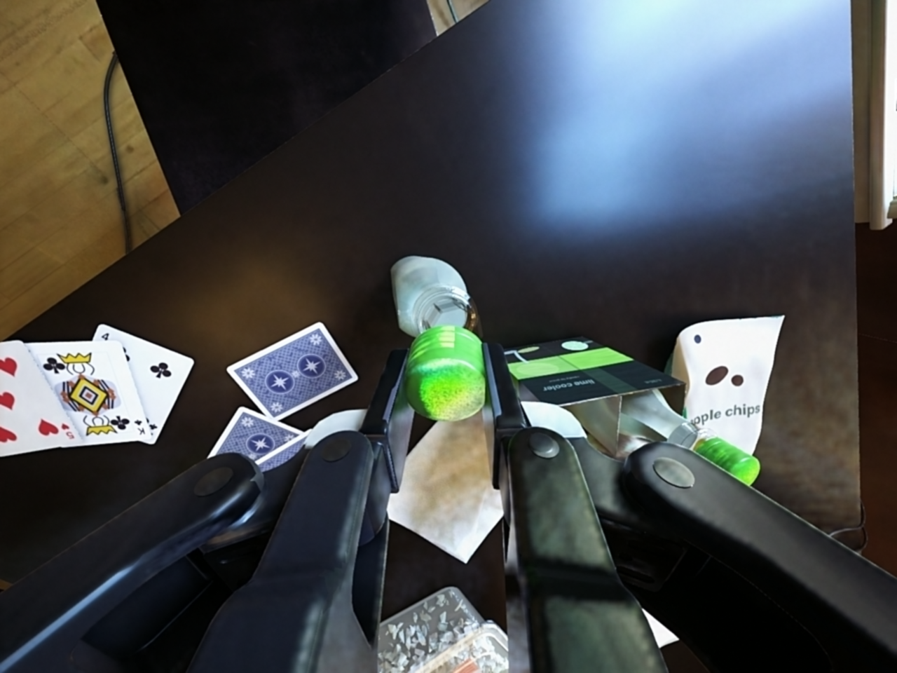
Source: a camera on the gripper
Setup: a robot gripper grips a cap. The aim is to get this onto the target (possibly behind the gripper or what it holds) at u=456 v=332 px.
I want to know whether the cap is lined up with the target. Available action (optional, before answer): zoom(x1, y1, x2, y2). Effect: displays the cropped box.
zoom(340, 270, 510, 440)
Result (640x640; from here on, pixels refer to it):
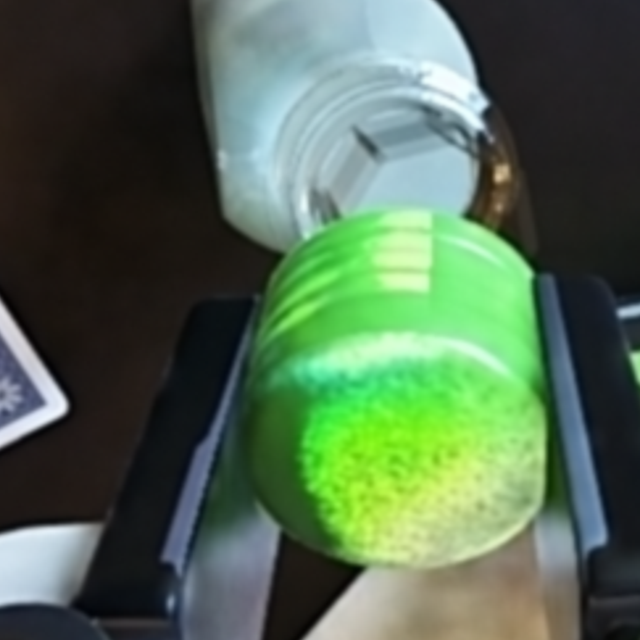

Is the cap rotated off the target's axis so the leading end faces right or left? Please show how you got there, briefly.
Leading end at [405, 327]
10 mm back along its center line: [399, 400]
If it were straight, that would be at [430, 371]
The difference has a component of 28.4 px left
At about 11.91 px/mm, that's 28.4 / 11.91 = 2.4 mm
Its rear end leans asin(2.4 / 10) = 14° that way, so its leading end points right
=> right

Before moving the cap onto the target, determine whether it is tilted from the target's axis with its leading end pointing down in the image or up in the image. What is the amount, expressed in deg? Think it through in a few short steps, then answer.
Leading end at [405, 327]
10 mm back along its center line: [399, 400]
If it were straight, that would be at [430, 371]
The difference has a component of 30.2 px down in the image
At about 11.15 px/mm, that's 30.2 / 11.15 = 2.7 mm
Its rear end leans asin(2.7 / 10) = 16° that way, so its leading end points up in the image
=> up, 16°

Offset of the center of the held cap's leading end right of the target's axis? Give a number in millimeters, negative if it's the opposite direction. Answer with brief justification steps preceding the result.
Leading end at [405, 327], target at [436, 235]
Gap along the axis ≈ 6.3 mm
Pushed straight on, it lands at [391, 304]
Its miss has a component of 45.1 px left
Scale that way ≈ 10.19 px/mm
Offset = 45.1 / 10.19 = 4.4 mm
=> -4.4

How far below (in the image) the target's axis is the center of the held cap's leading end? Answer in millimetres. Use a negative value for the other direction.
6.6
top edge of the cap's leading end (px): [403, 204]
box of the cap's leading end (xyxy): [263, 205, 547, 433]
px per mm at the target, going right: 10.2
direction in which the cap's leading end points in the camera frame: [0.04, -0.54, 0.84]
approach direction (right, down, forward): [-0.21, -0.29, 0.94]
